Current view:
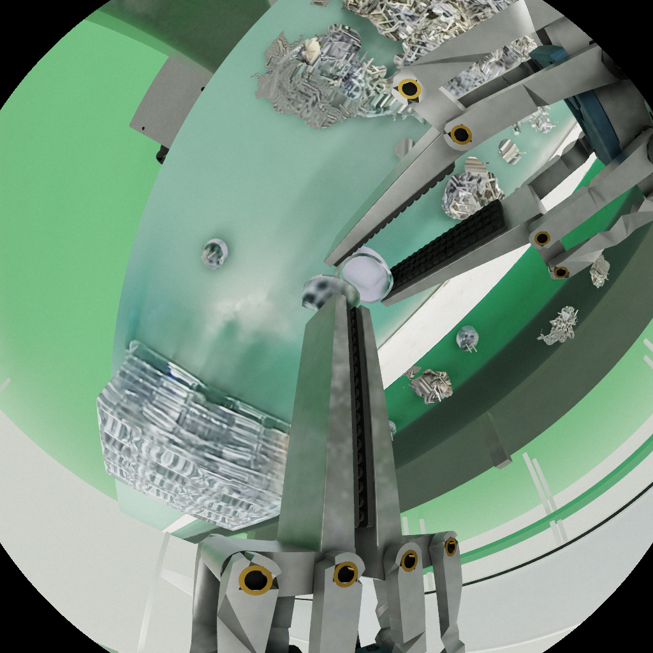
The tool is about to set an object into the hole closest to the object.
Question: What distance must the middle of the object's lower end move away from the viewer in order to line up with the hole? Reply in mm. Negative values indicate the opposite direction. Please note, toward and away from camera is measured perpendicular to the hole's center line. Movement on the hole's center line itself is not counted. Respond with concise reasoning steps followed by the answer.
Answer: Leading end at [330, 295], hole at [366, 279]
Gap along the axis ≈ 19.1 mm
Pushed straight in, it lands at [331, 277]
Its miss has a component of 6.0 px toward the viewer
Scale that way ≈ 1.98 px/mm
Offset = 6.0 / 1.98 = 3.0 mm
So: 3.0

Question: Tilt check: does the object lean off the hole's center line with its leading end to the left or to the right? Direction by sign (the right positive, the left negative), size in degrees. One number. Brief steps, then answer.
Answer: Leading end at [330, 295]
10 mm back along its center line: [330, 314]
If it were straight, that would be at [330, 307]
The difference has a component of 1.4 px to the left
At about 2.67 px/mm, that's 1.4 / 2.67 = 0.5 mm
Its tail end leans asin(0.5 / 10) = 3° that way, so its leading end points to the right
So: 3

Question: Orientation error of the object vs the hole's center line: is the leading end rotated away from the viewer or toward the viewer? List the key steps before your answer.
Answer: If it were straight, the object would be seen about 26° from end-on
It's seen about 44° from end-on
Its tail end leans 44 - 26 = 18° away from the viewer, so its leading end points toward the viewer
So: Toward

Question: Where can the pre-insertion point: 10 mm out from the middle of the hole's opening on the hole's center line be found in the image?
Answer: [368, 288]

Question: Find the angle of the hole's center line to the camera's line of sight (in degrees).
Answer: 23°

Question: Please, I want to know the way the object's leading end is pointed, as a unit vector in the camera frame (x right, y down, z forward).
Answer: [0.02, -0.78, 0.63]

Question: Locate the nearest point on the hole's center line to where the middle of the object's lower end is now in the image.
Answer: [371, 297]
